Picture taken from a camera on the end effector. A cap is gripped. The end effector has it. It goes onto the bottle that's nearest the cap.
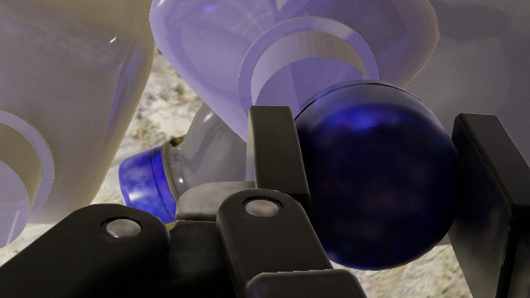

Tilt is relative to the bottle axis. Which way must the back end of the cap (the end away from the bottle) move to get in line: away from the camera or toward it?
Away from the camera
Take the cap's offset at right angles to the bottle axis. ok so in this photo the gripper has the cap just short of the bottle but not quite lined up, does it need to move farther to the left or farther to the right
farther to the left
